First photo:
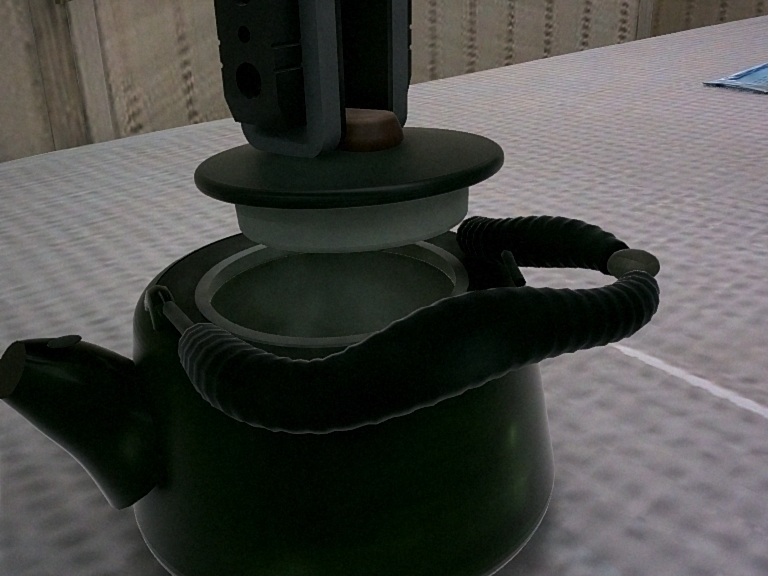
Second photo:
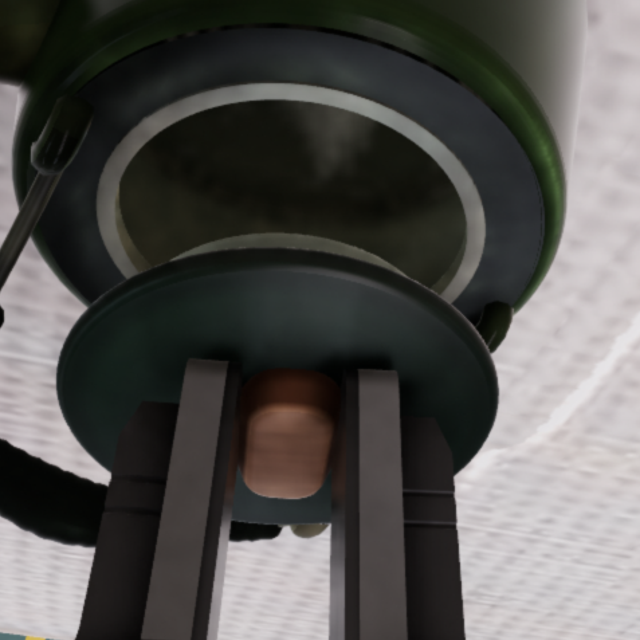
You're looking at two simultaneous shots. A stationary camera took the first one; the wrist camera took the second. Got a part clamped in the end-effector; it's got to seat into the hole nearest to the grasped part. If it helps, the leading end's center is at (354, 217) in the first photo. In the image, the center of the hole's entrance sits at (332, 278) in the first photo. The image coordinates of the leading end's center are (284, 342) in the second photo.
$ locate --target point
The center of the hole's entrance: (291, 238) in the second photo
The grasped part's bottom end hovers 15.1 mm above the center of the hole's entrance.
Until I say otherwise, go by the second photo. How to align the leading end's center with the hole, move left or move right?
Left
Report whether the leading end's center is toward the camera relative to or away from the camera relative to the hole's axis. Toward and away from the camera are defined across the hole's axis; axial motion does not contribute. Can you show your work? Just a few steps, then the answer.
The second photo: leading end at (284, 342), hole at (291, 238)
The first photo: leading end at (354, 217), hole at (332, 278)
Let g be the gap along the axis, d the offset away from the second photo's camera, and s the offset to the right in the second photo
s ≈ 0.7 mm
In the second photo it looks 15.6 mm out along the axis: 0.74 g + 0.68 d = 15.6
In the first photo it looks 12.2 mm out along the axis: 0.92 g - 0.28 d + 0.29 s = 12.2
Solving: g = 15.0 mm, d = 6.6 mm
=> Away
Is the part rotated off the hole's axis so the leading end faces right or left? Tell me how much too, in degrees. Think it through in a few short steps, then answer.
Leading end at (284, 342)
20 mm back along its center line: (277, 455)
If it were straight, that would be at (272, 459)
The difference has a component of 4.6 px right
At about 7.36 px/mm, that's 4.6 / 7.36 = 0.6 mm
Its tail end leans asin(0.6 / 20) = 2° that way, so its leading end points left
=> 2 degrees left
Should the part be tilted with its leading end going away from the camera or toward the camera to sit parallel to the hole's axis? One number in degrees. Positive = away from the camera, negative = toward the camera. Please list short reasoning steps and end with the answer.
If it were straight, the part would be seen about 53° from end-on
It's seen about 50° from end-on
Its tail end leans 53 - 50 = 3° toward the camera, so its leading end points away from the camera
=> -3
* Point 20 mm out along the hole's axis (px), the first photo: (326, 190)
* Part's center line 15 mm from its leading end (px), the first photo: (348, 145)
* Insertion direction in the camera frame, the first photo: [0.04, 0.91, 0.42]
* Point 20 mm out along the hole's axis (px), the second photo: (280, 342)
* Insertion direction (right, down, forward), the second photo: [0.02, -0.76, 0.64]
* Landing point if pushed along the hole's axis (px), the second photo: (293, 267)
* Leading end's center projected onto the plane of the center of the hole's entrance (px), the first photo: (357, 284)
